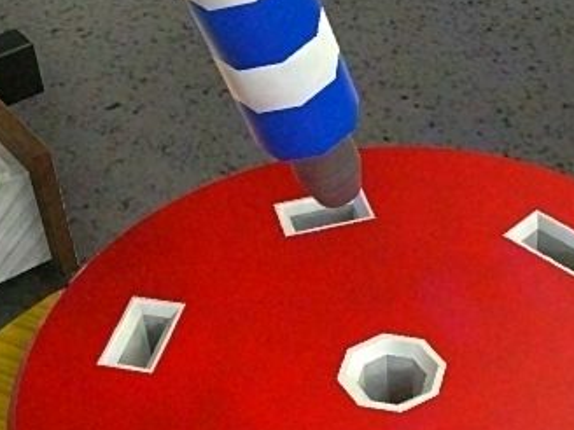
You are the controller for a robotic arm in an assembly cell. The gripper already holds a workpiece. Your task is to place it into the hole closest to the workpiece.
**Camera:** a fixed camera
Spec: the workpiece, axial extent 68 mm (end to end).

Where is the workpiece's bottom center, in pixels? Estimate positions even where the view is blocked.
[339, 192]
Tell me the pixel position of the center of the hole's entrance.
[391, 371]
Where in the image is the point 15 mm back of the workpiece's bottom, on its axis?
[298, 100]
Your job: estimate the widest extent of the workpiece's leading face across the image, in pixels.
53
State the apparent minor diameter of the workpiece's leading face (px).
35
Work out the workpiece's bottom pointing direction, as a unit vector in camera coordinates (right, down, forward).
[0.27, 0.59, 0.76]
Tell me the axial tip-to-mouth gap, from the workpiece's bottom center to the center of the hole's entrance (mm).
29.5
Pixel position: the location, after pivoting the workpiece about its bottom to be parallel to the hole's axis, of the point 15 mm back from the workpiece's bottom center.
[332, 88]
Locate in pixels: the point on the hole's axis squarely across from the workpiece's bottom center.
[385, 203]
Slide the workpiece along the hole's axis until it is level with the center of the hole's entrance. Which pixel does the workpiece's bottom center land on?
[350, 360]
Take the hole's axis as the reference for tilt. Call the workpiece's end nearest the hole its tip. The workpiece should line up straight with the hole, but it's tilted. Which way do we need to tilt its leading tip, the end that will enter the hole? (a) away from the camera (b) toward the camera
b
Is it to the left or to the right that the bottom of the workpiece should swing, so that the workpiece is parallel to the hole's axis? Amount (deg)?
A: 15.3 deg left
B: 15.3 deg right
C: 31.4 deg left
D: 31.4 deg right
A
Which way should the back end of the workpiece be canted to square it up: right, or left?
It should be canted right.
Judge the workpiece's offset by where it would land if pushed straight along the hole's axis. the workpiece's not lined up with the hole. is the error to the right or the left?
to the left
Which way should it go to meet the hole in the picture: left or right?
Right
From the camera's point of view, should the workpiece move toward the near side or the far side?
Toward the near side.
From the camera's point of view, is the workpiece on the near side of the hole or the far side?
The far side.
